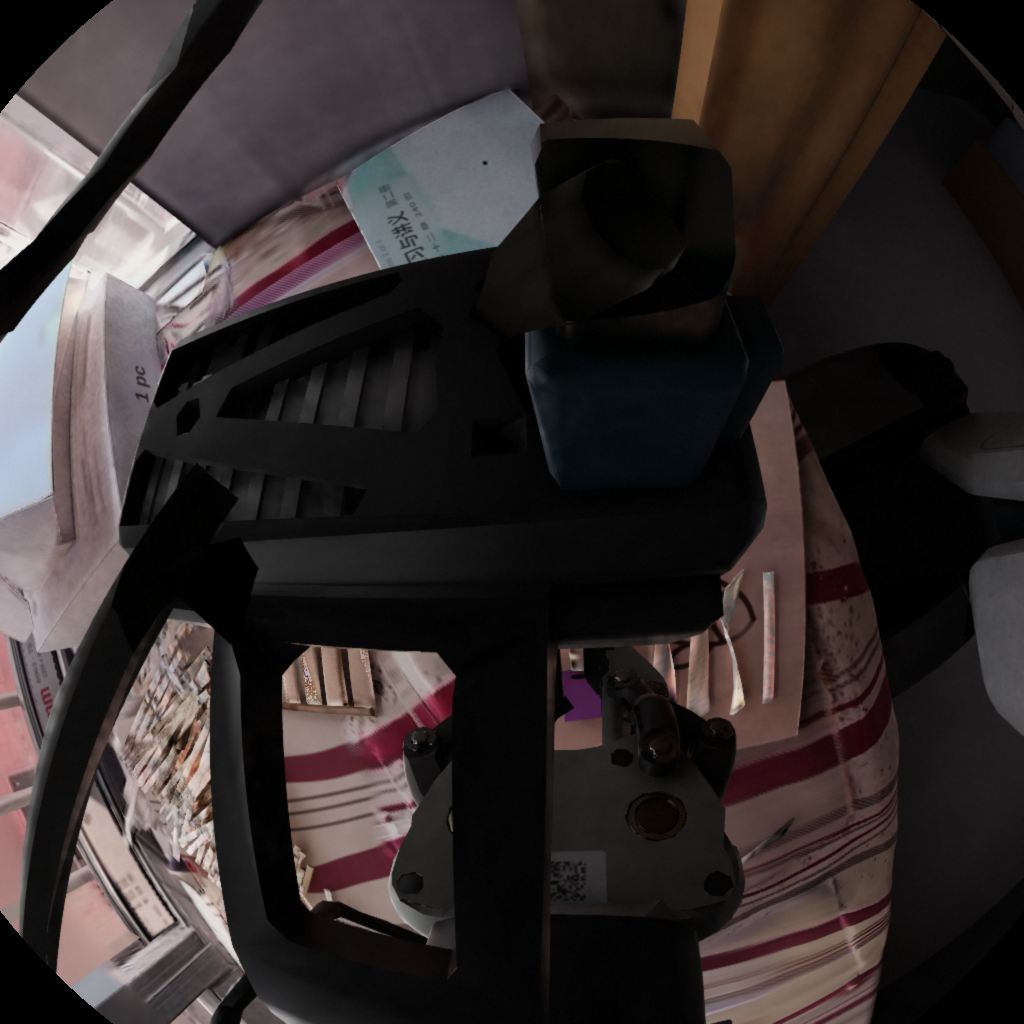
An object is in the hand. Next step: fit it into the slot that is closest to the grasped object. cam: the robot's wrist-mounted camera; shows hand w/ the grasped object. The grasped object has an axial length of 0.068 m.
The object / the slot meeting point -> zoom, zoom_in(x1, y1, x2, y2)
zoom_in(540, 620, 640, 720)
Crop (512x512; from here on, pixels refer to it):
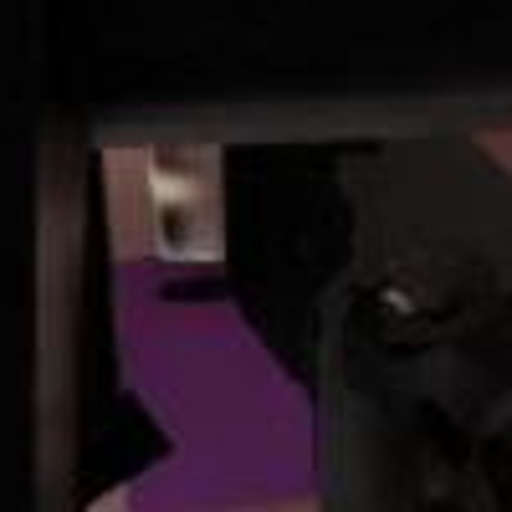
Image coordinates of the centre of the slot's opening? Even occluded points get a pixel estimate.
(210, 288)
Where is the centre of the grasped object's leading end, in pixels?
(207, 251)
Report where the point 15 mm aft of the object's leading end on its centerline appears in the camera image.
(202, 167)
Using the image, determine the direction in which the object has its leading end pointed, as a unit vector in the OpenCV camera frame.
[0.15, 0.75, 0.64]
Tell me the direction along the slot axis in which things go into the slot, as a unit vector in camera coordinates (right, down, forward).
[0.11, 0.95, 0.29]
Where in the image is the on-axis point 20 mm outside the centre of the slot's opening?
(202, 109)
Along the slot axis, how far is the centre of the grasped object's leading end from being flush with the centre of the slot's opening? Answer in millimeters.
2.4 mm
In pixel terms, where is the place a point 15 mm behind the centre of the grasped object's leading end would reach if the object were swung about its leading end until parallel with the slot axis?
(200, 117)
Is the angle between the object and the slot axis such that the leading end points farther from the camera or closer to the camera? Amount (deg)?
Farther, 23.4°
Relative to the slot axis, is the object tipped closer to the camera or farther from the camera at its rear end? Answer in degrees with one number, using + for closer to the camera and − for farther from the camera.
23.4
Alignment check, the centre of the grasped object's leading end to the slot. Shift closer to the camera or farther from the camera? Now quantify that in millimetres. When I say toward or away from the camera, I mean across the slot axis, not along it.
Closer, 2.7 mm
